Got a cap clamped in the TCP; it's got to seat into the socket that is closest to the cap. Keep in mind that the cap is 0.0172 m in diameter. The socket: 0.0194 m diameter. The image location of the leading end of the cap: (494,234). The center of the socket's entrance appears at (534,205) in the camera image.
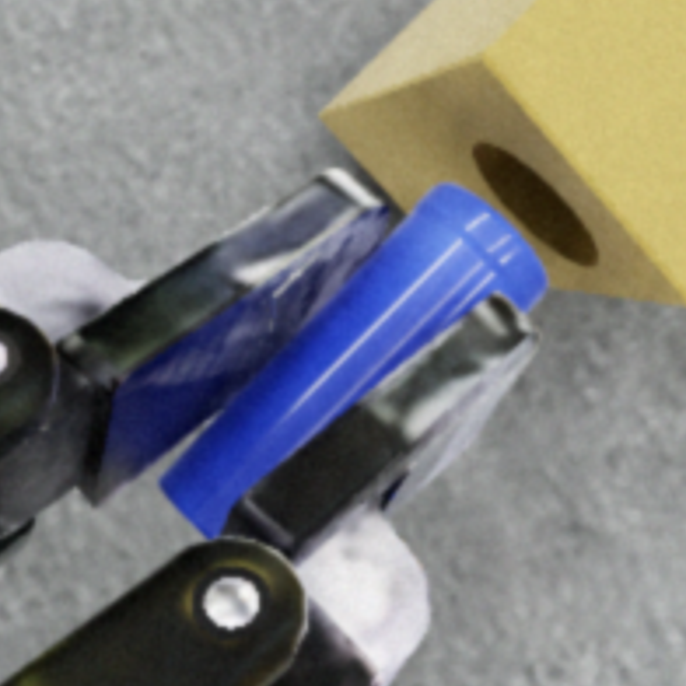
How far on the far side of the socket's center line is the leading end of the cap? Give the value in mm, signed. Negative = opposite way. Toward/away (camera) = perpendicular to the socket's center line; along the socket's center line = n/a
-1.7
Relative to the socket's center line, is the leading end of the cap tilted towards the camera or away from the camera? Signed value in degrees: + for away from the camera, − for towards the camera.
1
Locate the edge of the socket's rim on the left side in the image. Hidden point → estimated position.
(473,145)
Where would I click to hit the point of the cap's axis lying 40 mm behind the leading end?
(242,496)
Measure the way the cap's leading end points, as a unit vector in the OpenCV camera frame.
[0.68, -0.72, 0.13]
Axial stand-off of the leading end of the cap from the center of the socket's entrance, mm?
6.0 mm
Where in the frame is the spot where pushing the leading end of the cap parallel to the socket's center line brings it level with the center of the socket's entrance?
(531,196)
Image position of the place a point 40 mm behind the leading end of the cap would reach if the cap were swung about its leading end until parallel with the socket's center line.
(240,494)
